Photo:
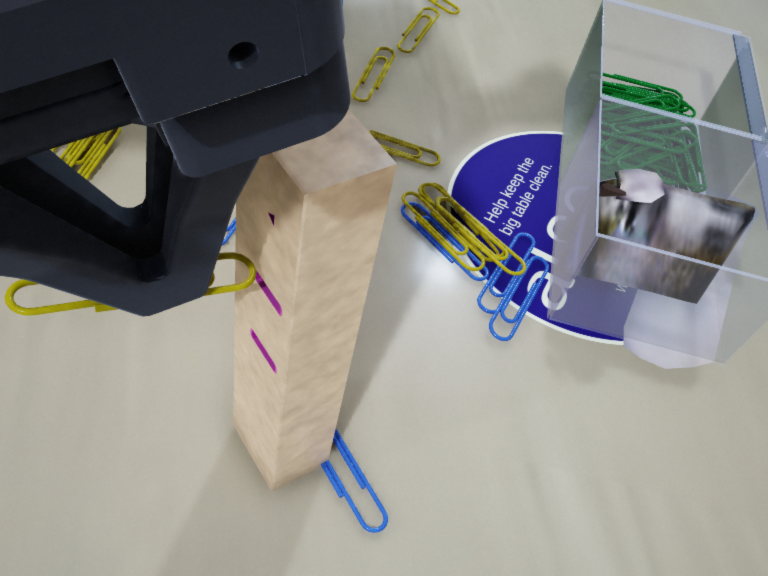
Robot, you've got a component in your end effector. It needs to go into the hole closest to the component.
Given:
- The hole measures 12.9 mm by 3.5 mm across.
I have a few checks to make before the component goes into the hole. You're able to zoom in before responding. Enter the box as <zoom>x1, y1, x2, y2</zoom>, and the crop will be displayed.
<zoom>200, 200, 360, 360</zoom>
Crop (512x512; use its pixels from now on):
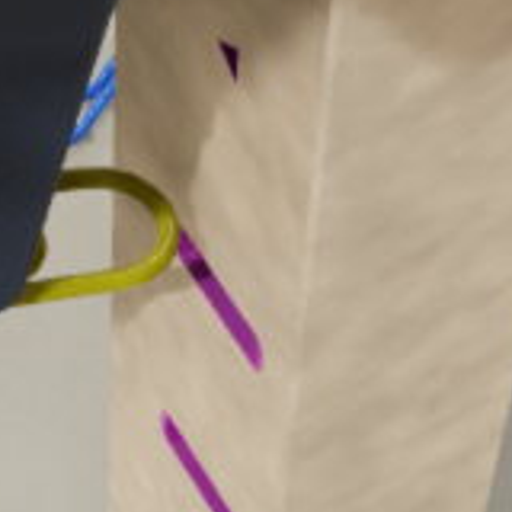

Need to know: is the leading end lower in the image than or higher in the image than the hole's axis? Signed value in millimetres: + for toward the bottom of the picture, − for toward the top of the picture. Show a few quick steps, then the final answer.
Leading end at [176, 217], hole at [214, 292]
Gap along the axis ≈ 1.9 mm
Pushed straight in, it lands at [201, 208]
Its miss has a component of 83.7 px toward the top of the picture
Scale that way ≈ 14.1 px/mm
Offset = 83.7 / 14.1 = 5.9 mm
Final answer: -5.9

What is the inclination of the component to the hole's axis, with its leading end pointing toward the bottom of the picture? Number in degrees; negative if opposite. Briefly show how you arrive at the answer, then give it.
Leading end at [176, 217]
10 mm back along its center line: [35, 237]
If it were straight, that would be at [44, 266]
The difference has a component of 30.6 px toward the top of the picture
At about 14.76 px/mm, that's 30.6 / 14.76 = 2.1 mm
Its tail end leans asin(2.1 / 10) = 12° that way, so its leading end points toward the bottom of the picture
Final answer: 12

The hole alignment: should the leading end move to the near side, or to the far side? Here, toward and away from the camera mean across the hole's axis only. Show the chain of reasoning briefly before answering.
Leading end at [176, 217], hole at [214, 292]
Gap along the axis ≈ 1.9 mm
Pushed straight in, it lands at [201, 208]
Its miss has a component of 18.1 px to the near side
Scale that way ≈ 4.58 px/mm
Offset = 18.1 / 4.58 = 4.0 mm
Final answer: Far side

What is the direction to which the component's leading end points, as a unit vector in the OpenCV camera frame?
[0.88, -0.15, 0.45]

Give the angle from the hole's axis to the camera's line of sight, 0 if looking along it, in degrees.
71°

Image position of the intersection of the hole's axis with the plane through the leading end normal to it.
[191, 301]
